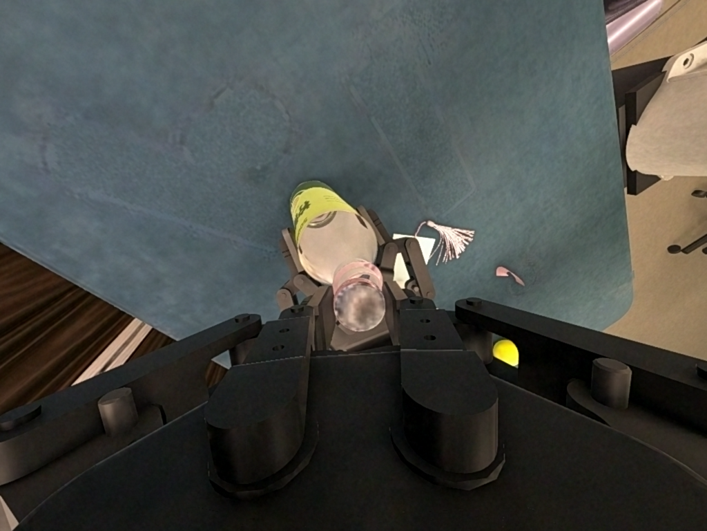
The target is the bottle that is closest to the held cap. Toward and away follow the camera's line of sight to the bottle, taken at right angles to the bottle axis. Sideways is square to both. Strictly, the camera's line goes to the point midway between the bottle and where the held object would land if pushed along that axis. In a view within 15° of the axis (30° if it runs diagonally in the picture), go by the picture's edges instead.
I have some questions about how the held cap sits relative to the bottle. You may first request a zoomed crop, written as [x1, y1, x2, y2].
[310, 250, 410, 350]
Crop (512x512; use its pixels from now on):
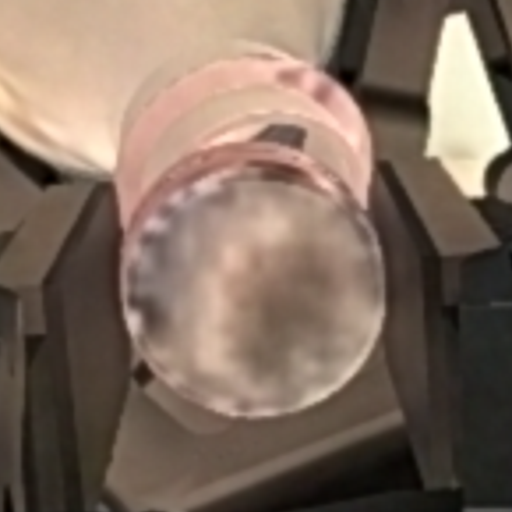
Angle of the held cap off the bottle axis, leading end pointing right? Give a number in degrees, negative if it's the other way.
7
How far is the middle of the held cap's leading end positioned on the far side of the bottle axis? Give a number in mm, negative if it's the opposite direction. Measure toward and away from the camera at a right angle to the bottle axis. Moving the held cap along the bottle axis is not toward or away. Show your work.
Leading end at (249, 267), bottle at (263, 209)
Gap along the axis ≈ 6.3 mm
Pushed straight on, it lands at (237, 236)
Its miss has a component of 13.8 px away from the camera
Scale that way ≈ 7.34 px/mm
Offset = 13.8 / 7.34 = 1.9 mm
Final answer: 1.9
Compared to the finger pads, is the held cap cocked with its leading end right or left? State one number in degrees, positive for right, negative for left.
0
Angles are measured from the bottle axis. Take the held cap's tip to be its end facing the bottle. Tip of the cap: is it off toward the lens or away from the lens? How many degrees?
Away from the lens, 19°
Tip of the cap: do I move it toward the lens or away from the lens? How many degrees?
Toward the lens, 19°
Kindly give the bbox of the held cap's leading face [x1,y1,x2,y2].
[121, 140, 378, 389]
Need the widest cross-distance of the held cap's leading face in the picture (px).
259 px
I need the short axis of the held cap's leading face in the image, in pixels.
248 px
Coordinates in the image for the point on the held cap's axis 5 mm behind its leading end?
(249, 282)
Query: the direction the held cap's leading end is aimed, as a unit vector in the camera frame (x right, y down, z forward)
[0.02, -0.17, 0.98]
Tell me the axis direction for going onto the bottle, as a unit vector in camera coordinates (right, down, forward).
[-0.21, -0.42, 0.88]
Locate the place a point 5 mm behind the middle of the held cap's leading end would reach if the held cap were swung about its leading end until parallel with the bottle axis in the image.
(260, 293)
